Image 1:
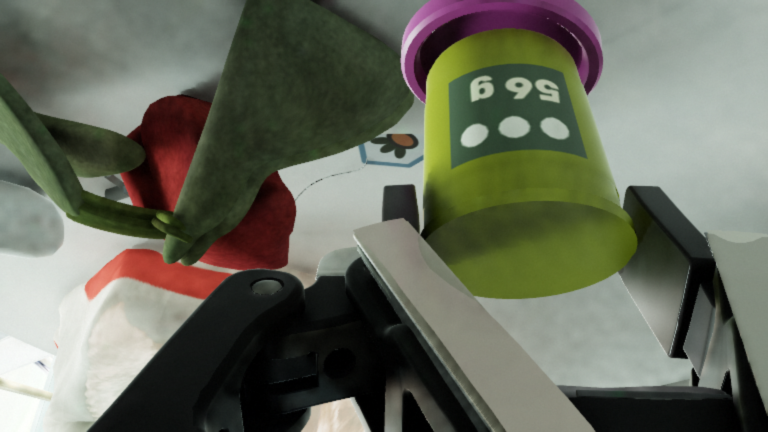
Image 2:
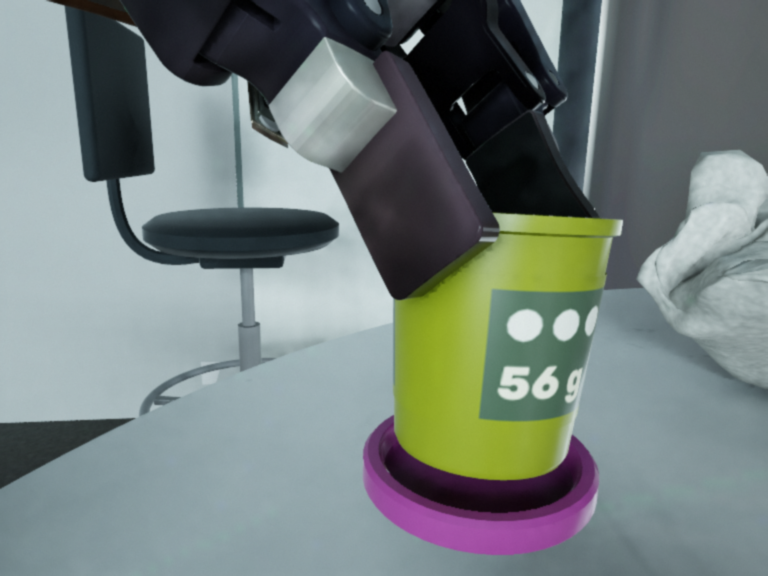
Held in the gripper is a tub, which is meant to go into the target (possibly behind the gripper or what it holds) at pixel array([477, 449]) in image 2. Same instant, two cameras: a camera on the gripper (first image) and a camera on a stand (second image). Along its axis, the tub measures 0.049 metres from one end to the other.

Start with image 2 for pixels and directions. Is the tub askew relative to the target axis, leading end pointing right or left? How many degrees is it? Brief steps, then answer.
Leading end at (478, 439)
30 mm back along its center line: (489, 305)
If it were straight, that would be at (485, 308)
The difference has a component of 3.7 px right
At about 4.89 px/mm, that's 3.7 / 4.89 = 0.8 mm
Its tail end leans asin(0.8 / 30) = 2° that way, so its leading end points left
Final answer: left, 2°

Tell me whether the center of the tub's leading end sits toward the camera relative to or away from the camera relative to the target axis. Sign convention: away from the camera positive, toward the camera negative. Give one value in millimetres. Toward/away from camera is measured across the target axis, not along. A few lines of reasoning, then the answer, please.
Image 2: leading end at (478, 439), target at (477, 449)
Image 1: leading end at (500, 79), target at (499, 72)
Let g be the gap along the axis, d the offset away from image 2's camera, and s the offset to the right in image 2
s ≈ 0.1 mm
In image 2 it looks 2.0 mm out along the axis: 0.87 g + 0.5 d = 2.0
In image 1 it looks 0.2 mm across the axis (right is positive): 0.92 d + 0.38 s = 0.2
Solving: g = 2.2 mm, d = 0.2 mm
Final answer: 0.2

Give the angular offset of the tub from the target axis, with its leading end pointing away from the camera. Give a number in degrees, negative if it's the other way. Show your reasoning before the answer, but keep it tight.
If it were straight, the tub would be seen about 61° from end-on
It's seen about 67° from end-on
Its tail end leans 67 - 61 = 6° away from the camera, so its leading end points toward the camera
Final answer: -6

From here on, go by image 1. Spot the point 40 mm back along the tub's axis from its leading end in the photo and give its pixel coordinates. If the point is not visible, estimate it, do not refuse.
(513, 218)

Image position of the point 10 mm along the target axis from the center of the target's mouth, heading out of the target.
(498, 104)

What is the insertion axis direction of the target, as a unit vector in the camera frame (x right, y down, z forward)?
[0.11, -0.88, 0.47]

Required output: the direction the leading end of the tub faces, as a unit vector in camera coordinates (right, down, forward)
[0.00, -0.87, 0.50]

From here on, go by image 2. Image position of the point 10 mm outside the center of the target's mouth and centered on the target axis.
(479, 407)

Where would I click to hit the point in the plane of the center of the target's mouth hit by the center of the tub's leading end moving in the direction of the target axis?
(477, 449)

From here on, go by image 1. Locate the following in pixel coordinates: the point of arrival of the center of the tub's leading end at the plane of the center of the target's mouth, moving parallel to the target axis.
(500, 72)

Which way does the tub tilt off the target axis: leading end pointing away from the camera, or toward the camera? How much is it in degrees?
away, 1°
